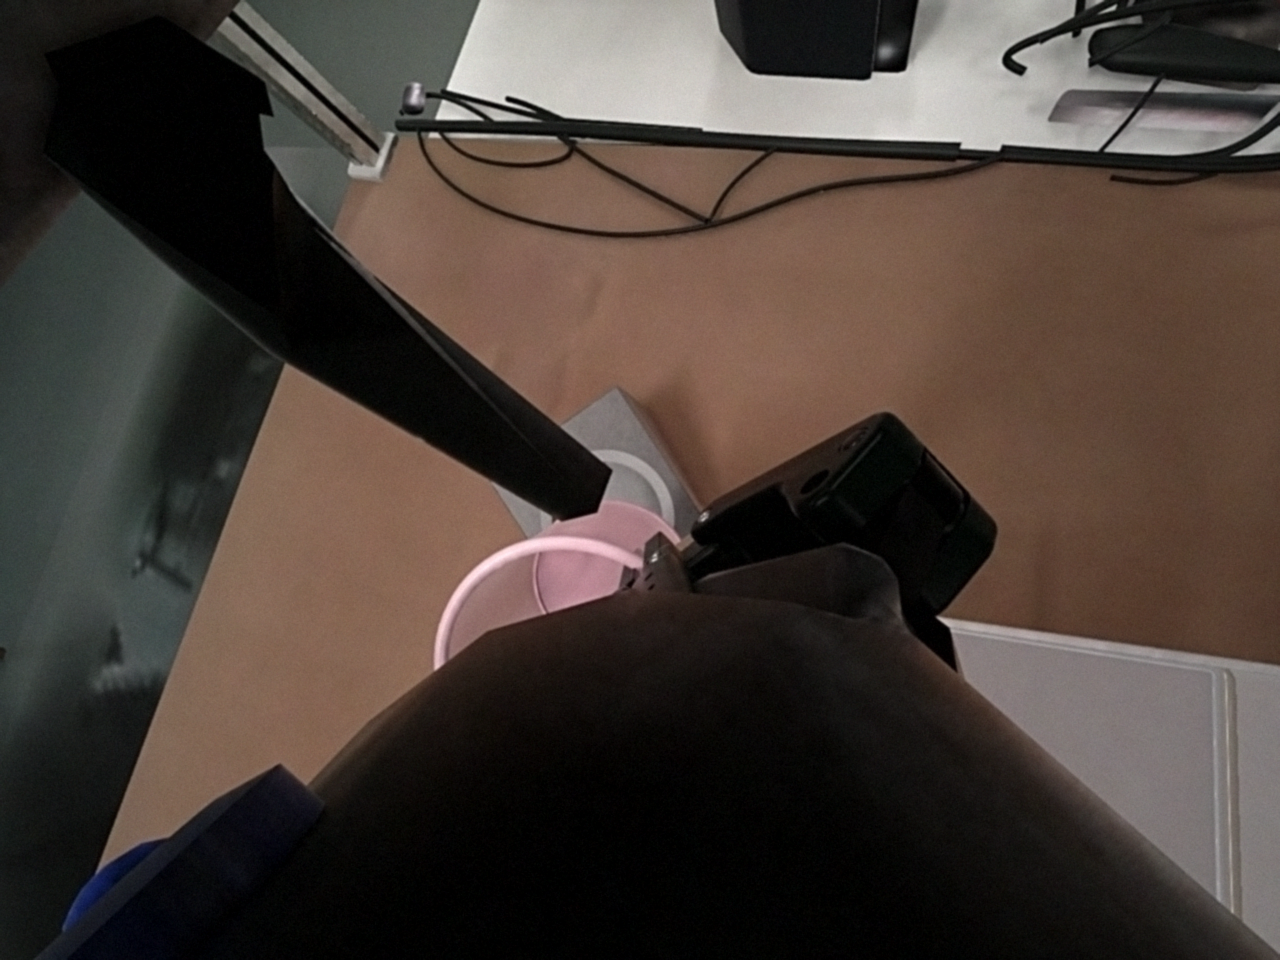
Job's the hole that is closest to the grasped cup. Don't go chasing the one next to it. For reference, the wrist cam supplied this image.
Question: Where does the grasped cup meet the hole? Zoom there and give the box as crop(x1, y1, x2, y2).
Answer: crop(500, 470, 780, 750)
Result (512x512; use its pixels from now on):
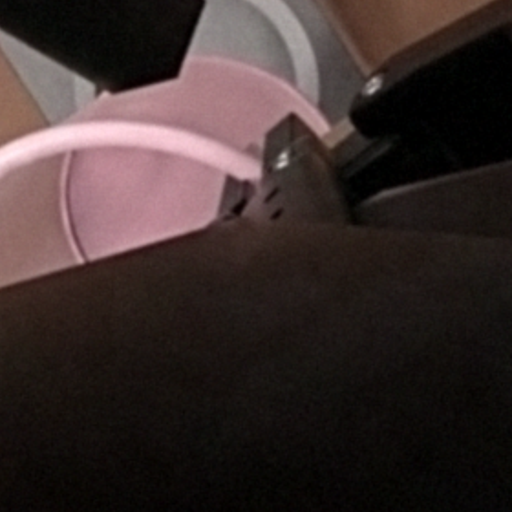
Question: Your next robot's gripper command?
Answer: Swing the grasped cup's rear end 2° left and 3° up in the image, pivoting on its leading end. Move the grasped cup 25.5 mm left and 13.9 mm up in the image. Then push it straight in.
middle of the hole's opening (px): [194, 87]
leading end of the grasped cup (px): [206, 196]
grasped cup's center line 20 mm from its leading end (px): [194, 221]
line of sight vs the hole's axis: 15°
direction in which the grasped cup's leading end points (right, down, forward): [0.09, -0.13, 0.99]
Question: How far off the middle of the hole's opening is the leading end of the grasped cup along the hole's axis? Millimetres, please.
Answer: Unclear when looking along the axis: about 86 to 123 mm. A side view would help.
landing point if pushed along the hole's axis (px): [256, 122]
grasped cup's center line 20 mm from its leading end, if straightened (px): [191, 217]
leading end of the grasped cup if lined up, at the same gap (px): [118, 145]
